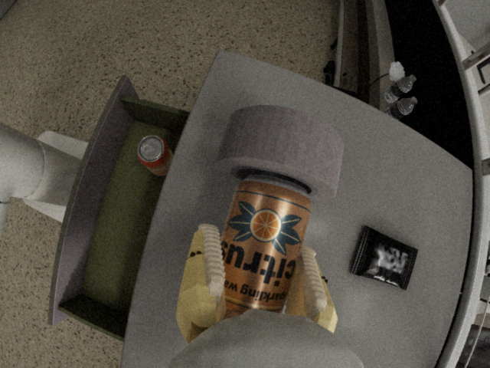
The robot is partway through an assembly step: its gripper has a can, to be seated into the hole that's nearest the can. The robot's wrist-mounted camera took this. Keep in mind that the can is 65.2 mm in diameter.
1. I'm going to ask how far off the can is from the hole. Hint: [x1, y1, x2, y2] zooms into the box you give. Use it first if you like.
[170, 150, 380, 360]
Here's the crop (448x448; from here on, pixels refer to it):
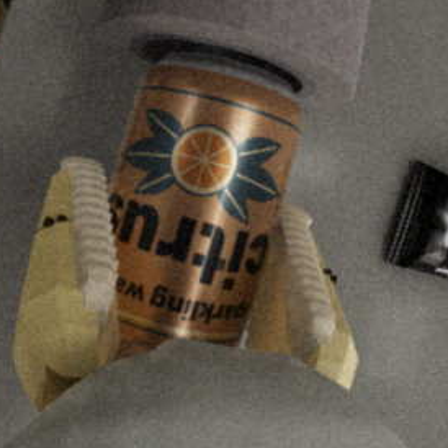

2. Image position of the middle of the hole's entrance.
x=221, y=70

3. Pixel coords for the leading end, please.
x=228, y=75

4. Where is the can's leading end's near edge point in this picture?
x=233, y=58

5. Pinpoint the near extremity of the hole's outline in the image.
x=226, y=47

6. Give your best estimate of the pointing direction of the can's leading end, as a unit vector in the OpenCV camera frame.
[0.27, -0.94, 0.19]

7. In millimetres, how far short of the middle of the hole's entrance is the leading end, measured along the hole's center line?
2.1 mm

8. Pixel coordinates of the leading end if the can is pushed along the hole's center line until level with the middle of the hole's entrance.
x=230, y=70

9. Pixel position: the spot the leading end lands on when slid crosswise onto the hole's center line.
x=220, y=75

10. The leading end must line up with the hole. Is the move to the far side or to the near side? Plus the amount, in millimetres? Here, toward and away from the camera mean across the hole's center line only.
Can't tell exactly from this view: somewhere between 6.0 mm to the near side and 7.0 mm to the far side. A closer look or another angle would help.
